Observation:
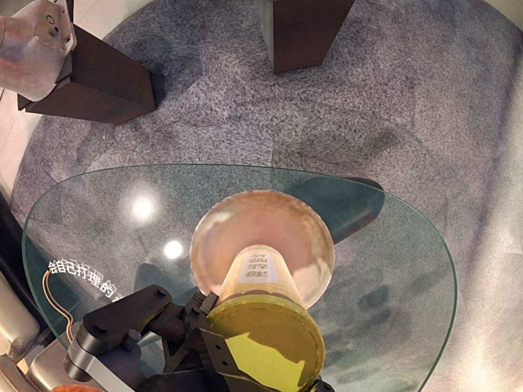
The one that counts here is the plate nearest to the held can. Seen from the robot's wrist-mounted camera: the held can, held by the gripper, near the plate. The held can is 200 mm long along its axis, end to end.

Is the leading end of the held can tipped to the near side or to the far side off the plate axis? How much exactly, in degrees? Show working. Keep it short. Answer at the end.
If it were straight, the held can would be seen about 25° from end-on
It's seen about 14° from end-on
Its back end leans 25 - 14 = 11° to the near side, so its leading end points to the far side
=> 11° to the far side
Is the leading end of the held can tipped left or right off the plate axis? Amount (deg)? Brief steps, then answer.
Leading end at (259, 271)
50 mm back along its center line: (258, 282)
If it were straight, that would be at (256, 290)
The difference has a component of 1.4 px right
At about 0.95 px/mm, that's 1.4 / 0.95 = 1.5 mm
Its back end leans asin(1.5 / 50) = 2° that way, so its leading end points left
=> 2° left
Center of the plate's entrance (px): (261, 263)
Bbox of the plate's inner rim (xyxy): [191, 192, 332, 321]
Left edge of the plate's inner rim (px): (191, 253)
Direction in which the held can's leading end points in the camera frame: [-0.01, 0.04, 1.00]
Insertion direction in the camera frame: [0.05, -0.15, 0.99]
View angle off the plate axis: 24°
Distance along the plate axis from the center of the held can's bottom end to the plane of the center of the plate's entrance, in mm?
Can't tell exactly from this far: roughly 5 to 41 mm. A closer look would settle it.
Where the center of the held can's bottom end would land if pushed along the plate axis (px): (260, 263)
